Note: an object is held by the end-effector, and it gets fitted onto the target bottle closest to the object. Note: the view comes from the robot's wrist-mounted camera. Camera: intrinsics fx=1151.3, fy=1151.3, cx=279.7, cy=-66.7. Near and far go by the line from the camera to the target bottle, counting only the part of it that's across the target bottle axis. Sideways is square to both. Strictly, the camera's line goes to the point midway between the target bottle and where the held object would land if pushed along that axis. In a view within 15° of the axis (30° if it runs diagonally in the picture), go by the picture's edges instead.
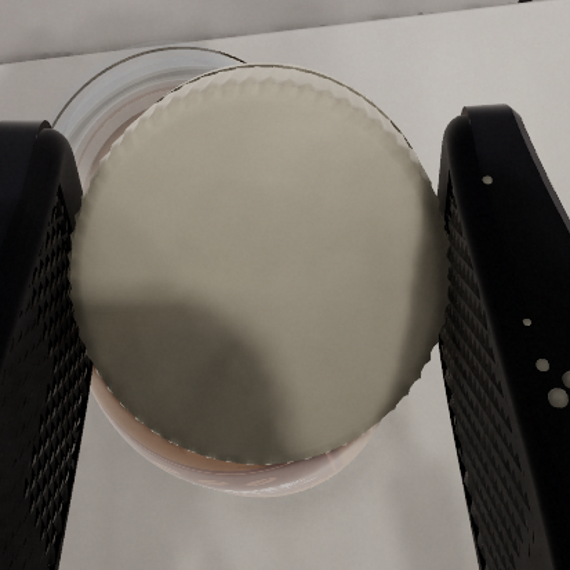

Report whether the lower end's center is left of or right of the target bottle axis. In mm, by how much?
Right, 6.3 mm
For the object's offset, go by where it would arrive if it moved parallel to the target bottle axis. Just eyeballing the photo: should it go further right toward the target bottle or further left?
It should go further left.
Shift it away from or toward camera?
Away
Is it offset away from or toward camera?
Toward
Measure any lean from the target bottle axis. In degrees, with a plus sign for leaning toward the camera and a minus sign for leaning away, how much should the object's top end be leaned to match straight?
-24°
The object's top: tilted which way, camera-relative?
Toward the camera.
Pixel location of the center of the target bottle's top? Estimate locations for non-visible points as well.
(160, 151)
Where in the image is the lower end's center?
(265, 231)
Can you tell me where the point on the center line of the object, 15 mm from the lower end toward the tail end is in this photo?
(258, 271)
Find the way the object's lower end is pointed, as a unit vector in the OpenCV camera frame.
[0.02, 0.04, 1.00]
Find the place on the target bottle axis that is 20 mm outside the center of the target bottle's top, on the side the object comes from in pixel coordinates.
(126, 85)
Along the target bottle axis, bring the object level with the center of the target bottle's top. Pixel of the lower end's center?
(271, 253)
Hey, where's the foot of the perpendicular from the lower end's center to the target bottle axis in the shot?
(145, 123)
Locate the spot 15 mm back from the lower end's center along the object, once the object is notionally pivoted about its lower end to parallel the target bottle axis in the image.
(251, 189)
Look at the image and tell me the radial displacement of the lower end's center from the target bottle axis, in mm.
16.0 mm
